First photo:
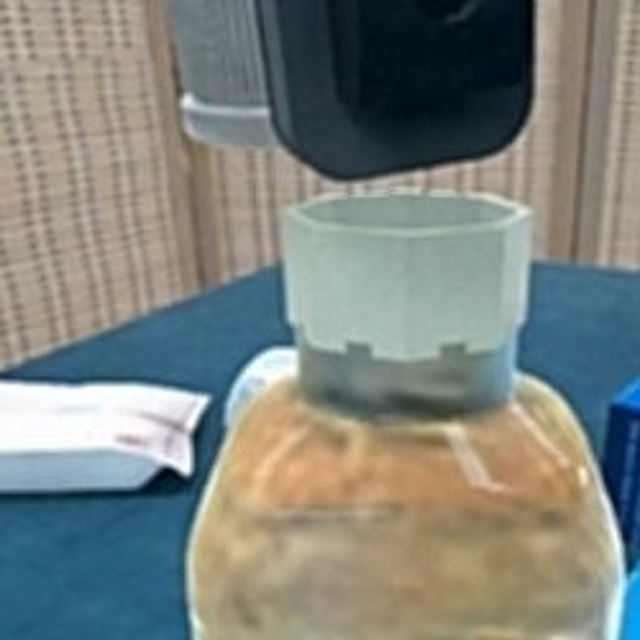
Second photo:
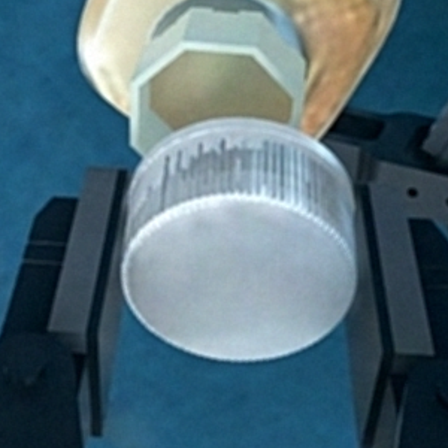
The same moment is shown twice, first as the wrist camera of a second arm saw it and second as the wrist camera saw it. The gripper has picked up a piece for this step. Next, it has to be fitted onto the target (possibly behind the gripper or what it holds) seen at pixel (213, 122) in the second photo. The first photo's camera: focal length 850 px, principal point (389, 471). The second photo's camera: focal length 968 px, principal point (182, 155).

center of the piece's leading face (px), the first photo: (354, 109)

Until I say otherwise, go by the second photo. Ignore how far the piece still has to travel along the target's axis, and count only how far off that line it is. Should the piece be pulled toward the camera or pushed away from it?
pulled

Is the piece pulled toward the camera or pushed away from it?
pushed

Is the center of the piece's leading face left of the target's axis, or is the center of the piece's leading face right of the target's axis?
right

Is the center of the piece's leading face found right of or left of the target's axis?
right

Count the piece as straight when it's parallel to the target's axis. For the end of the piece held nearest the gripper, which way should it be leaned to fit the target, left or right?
left

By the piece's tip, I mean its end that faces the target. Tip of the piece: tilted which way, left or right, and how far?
4.2° to the left
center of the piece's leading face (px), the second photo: (240, 207)
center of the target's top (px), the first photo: (406, 208)
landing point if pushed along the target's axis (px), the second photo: (245, 168)
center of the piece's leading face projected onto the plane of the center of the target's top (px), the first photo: (356, 221)
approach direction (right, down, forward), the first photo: [0.01, 0.89, 0.45]
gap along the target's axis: 12.0 mm
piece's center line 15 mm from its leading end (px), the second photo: (238, 273)

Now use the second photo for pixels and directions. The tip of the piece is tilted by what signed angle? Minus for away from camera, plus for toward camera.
+6.3°

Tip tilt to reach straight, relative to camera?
6.3° away from the camera.
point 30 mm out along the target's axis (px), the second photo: (192, 225)

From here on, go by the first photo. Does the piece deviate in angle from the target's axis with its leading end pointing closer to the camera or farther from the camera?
farther

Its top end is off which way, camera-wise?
Toward the camera.
